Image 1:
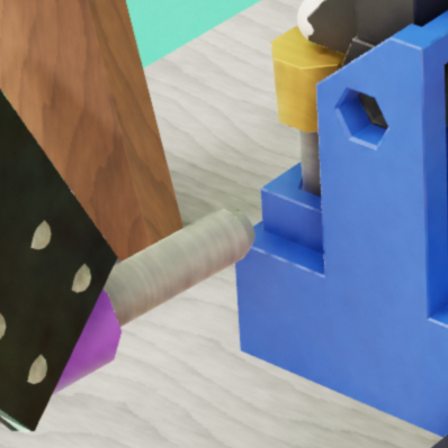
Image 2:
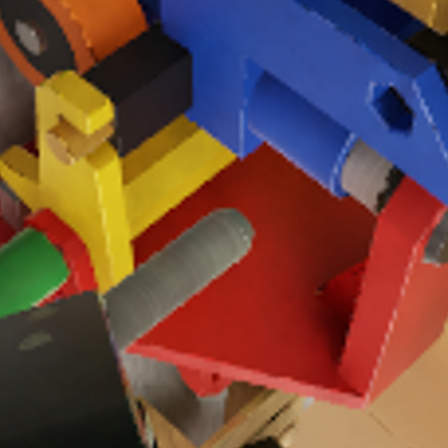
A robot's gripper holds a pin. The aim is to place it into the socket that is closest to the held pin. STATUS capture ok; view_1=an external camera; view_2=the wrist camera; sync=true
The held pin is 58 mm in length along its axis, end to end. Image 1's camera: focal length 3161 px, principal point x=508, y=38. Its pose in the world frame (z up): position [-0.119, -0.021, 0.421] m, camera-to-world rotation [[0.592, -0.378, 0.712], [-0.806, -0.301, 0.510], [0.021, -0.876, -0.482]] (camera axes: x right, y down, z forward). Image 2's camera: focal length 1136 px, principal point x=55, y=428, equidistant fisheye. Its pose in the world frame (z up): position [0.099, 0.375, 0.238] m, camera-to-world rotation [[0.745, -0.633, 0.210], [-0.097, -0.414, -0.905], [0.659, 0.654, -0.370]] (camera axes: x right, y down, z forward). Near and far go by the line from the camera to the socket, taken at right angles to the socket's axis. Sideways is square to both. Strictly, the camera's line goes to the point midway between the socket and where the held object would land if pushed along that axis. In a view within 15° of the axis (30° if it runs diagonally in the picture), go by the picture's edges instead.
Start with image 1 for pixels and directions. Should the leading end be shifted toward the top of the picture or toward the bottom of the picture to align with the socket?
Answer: up
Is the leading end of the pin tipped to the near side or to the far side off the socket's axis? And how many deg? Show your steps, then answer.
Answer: If it were straight, the pin would be seen about 52° from end-on
It's seen about 54° from end-on
Its tail end leans 54 - 52 = 2° to the far side, so its leading end points to the near side
Answer: near side, 2 degrees
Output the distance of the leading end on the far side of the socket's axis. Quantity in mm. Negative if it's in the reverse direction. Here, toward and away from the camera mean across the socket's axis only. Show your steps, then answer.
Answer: Image 1: leading end at x=240, y=228, socket at x=362, y=118
Image 2: leading end at x=239, y=224, socket at x=390, y=108
Let g be the gap along the axis, d the offset away from image 1's camera, and s the offset downward in image 1
s ≈ 3.4 mm
In image 1 it looks 23.5 mm out along the axis: 0.75 g + 0.66 d = 23.5
In image 2 it looks -0.3 mm across the axis (down is positive): -0.93 d - 0.36 s = -0.3
Solving: g = 32.2 mm, d = -1.0 mm
Answer: -1.0
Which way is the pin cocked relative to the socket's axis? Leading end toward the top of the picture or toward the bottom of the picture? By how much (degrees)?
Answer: down, 4 degrees
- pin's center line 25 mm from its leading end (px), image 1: x=113, y=298
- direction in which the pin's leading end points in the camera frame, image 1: [0.65, -0.35, 0.67]
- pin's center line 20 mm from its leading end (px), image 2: x=142, y=299
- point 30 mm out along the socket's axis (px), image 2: x=258, y=211
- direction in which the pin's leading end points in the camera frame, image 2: [0.75, -0.60, 0.28]
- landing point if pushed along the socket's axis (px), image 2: x=379, y=115
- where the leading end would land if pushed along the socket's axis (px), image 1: x=378, y=134
